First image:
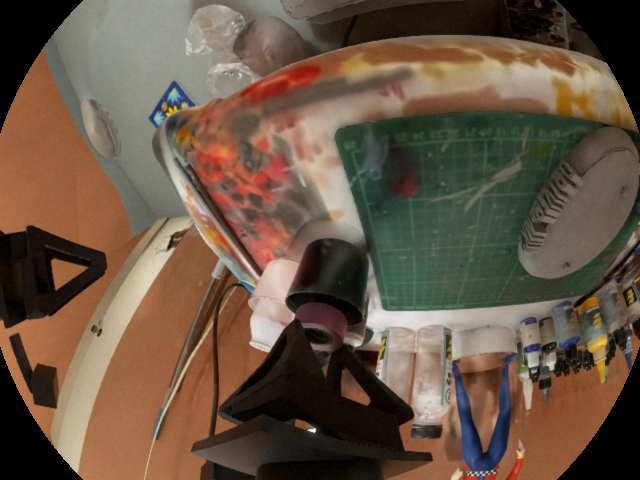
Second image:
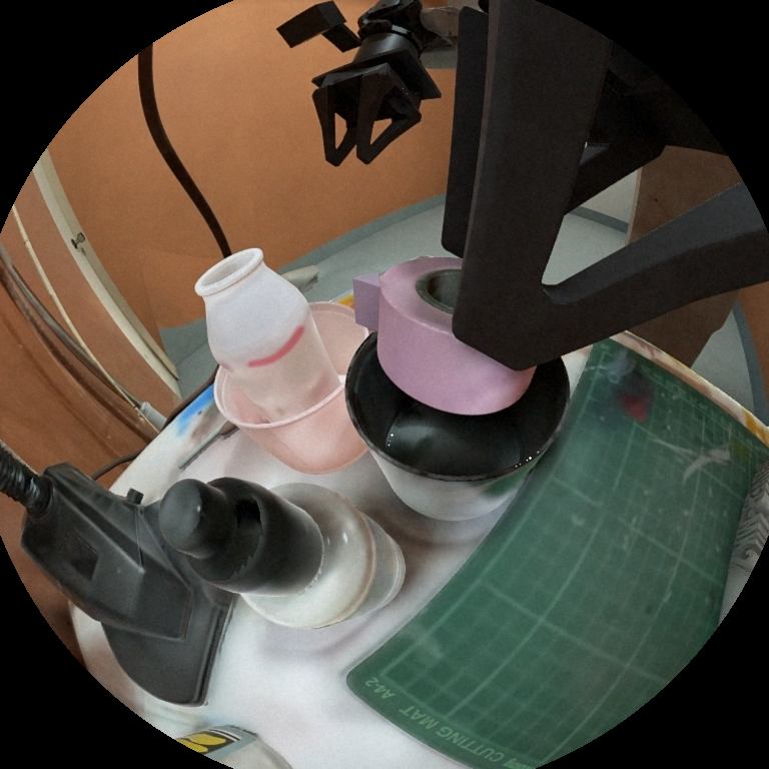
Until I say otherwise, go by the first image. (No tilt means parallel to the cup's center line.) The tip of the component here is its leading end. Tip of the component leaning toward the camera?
No

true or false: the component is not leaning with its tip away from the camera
false

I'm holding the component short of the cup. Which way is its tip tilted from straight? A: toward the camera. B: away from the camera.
B
